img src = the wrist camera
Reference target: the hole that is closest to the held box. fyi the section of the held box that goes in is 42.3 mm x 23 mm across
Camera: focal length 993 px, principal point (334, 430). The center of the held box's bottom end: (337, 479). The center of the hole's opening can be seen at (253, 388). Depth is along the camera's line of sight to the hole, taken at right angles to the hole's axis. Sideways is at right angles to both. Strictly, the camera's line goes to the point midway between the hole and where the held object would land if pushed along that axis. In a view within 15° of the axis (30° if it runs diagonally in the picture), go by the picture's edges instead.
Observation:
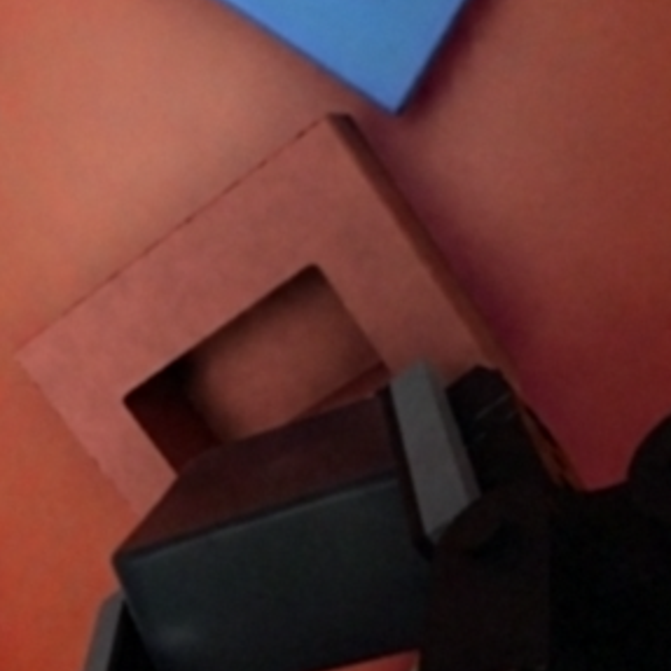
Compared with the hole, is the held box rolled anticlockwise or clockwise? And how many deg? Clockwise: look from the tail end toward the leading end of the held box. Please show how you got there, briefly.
Across its leading end, its midline runs from (222, 514) to (458, 441)
Matched to the hole, that would run from (237, 542) to (443, 411)
So it's rolled about 15° clockwise
Answer: 15 degrees clockwise
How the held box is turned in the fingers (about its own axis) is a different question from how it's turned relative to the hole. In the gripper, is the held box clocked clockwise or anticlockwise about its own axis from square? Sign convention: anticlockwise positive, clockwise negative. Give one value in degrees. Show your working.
Across its leading end, its midline runs from (222, 514) to (458, 441)
Square in the fingers, that would run from (243, 548) to (437, 404)
So it's rolled about 19° clockwise
Answer: -19
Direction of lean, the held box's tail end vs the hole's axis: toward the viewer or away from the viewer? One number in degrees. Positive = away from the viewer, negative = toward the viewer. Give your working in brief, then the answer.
Leading end at (337, 479)
30 mm back along its center line: (308, 552)
If it were straight, that would be at (306, 558)
The difference has a component of 6.2 px toward the viewer
At about 6.94 px/mm, that's 6.2 / 6.94 = 0.9 mm
Its tail end leans asin(0.9 / 30) = 2° that way, so its leading end points away from the viewer
Answer: -2
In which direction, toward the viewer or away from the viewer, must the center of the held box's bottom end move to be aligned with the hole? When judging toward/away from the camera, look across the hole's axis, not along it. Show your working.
Leading end at (337, 479), hole at (253, 388)
Gap along the axis ≈ 14.9 mm
Pushed straight in, it lands at (348, 449)
Its miss has a component of 5.0 px away from the viewer
Scale that way ≈ 5.45 px/mm
Offset = 5.0 / 5.45 = 0.9 mm
Answer: Toward
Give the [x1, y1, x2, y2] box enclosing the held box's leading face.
[196, 373, 481, 575]
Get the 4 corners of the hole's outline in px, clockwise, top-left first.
(118, 398), (314, 260), (396, 378), (199, 505)
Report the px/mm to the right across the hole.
5.8
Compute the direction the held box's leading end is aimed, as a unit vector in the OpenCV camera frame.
[0.13, -0.27, 0.95]
